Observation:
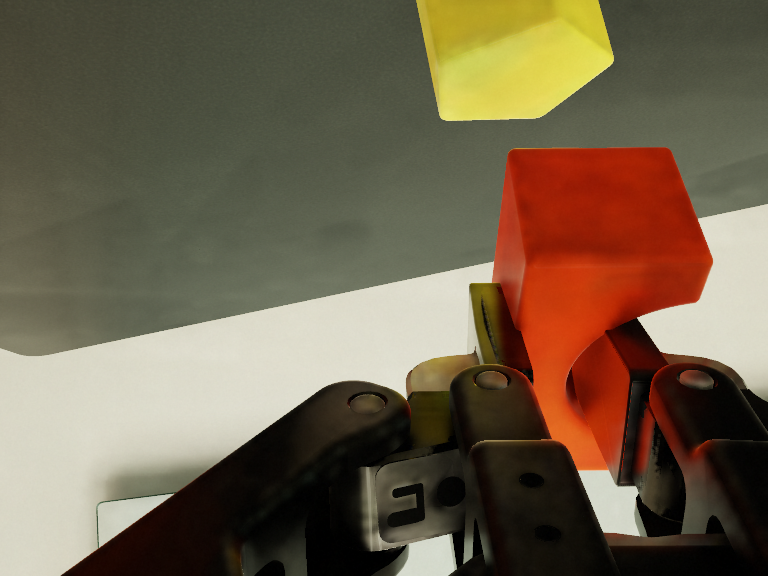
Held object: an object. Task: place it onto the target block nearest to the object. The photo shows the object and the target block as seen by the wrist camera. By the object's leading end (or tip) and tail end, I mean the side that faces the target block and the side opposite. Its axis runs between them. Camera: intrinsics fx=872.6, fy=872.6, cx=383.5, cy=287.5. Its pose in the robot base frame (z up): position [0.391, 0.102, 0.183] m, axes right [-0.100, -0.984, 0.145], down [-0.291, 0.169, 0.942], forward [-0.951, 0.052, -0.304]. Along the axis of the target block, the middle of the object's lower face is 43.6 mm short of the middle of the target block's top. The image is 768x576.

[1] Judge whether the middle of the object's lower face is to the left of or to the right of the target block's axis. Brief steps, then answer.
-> Leading end at (564, 265), target block at (520, 80)
Gap along the axis ≈ 43.6 mm
Pushed straight on, it lands at (523, 78)
Its miss has a component of 3.3 px to the right
Scale that way ≈ 4.69 px/mm
Offset = 3.3 / 4.69 = 0.7 mm
Final answer: Right

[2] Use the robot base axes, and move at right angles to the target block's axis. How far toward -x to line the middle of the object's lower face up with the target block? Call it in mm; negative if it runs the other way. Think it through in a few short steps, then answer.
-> Move to the right ≈ -0.7 mm, along [0.16, -0.99, 0.00]
Move further from the camera ≈ 0.5 mm, along [-0.99, -0.16, 0.00]
x: -0.7 × 0.16 + 0.5 × -0.99 = -0.6 mm
Final answer: +0.6

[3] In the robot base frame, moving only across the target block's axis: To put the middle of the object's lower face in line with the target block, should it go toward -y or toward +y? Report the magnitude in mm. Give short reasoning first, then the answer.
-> Move to the right ≈ -0.7 mm, along [0.16, -0.99, 0.00]
Move further from the camera ≈ 0.5 mm, along [-0.99, -0.16, 0.00]
y: -0.7 × -0.99 + 0.5 × -0.16 = 0.6 mm
Final answer: +y, 0.6 mm

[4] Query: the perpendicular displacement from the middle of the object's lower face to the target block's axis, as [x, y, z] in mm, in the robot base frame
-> [-0.6, 0.6, 0.0]

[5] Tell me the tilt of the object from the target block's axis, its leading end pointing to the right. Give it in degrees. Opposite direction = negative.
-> 0

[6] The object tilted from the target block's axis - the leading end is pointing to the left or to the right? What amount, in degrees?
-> 0 deg

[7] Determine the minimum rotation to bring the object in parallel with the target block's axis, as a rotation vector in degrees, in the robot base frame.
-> [5, -27, 0]

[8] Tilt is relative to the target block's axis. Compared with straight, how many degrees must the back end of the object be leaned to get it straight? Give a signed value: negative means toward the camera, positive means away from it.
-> +27°

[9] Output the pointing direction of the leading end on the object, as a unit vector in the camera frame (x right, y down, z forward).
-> [-0.01, -0.72, 0.69]

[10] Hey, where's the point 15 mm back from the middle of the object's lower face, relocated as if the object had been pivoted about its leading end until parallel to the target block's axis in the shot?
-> (580, 337)
